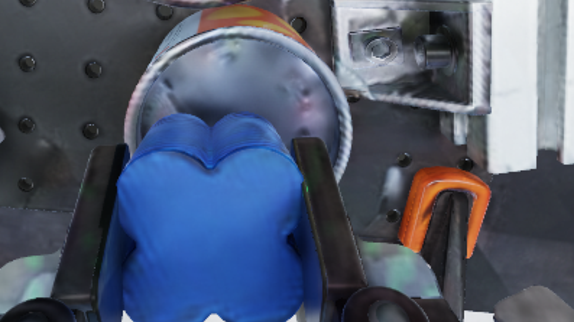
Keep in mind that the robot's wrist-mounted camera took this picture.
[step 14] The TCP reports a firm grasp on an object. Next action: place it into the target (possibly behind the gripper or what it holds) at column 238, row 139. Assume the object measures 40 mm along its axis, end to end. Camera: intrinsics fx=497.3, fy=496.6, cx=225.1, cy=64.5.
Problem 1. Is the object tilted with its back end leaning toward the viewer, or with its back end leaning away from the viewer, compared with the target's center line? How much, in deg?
10° toward
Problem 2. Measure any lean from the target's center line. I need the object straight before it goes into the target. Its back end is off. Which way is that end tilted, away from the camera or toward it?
Toward the camera.
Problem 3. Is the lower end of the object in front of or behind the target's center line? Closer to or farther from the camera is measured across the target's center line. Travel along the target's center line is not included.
Behind
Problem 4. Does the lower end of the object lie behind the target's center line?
Yes
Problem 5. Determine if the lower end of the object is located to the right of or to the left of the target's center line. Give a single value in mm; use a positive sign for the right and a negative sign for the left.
-7.7
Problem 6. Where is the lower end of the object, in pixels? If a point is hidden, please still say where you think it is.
(212, 179)
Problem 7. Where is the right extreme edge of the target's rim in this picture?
(340, 133)
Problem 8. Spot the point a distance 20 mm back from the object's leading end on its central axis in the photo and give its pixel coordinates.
(212, 205)
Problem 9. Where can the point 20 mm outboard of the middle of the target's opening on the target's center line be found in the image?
(242, 171)
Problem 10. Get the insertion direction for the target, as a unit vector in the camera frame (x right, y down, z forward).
[-0.02, -0.25, 0.97]
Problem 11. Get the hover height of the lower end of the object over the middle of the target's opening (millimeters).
7.9
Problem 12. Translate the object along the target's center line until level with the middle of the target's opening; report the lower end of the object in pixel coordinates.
(212, 166)
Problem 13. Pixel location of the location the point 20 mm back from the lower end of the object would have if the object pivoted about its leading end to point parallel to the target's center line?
(212, 219)
